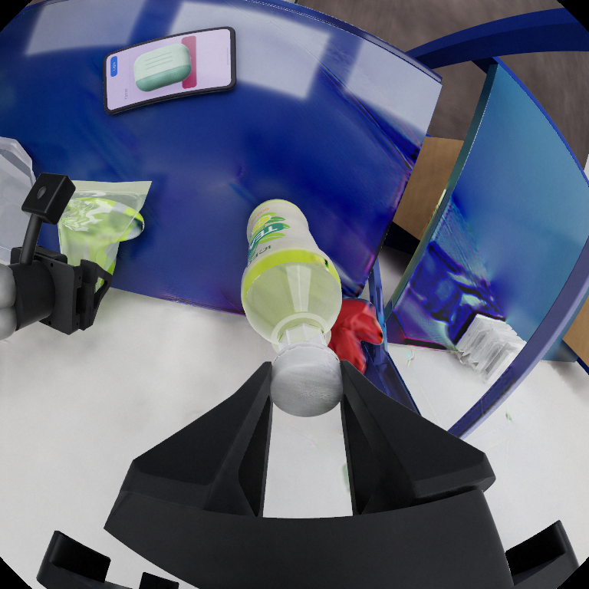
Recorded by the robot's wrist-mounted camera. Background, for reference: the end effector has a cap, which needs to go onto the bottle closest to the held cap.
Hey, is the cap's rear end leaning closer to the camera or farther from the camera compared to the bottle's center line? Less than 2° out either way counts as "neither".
Closer
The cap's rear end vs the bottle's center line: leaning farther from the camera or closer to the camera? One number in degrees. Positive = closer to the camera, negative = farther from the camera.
+11
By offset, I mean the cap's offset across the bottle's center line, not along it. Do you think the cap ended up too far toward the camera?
Yes
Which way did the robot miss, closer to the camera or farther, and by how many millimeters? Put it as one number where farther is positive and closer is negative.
-3.6 mm
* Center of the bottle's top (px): (306, 357)
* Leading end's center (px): (306, 369)
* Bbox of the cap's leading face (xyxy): [272, 341, 340, 394]
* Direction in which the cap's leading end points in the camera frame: [0.03, -0.38, 0.92]
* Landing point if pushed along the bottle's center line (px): (302, 353)
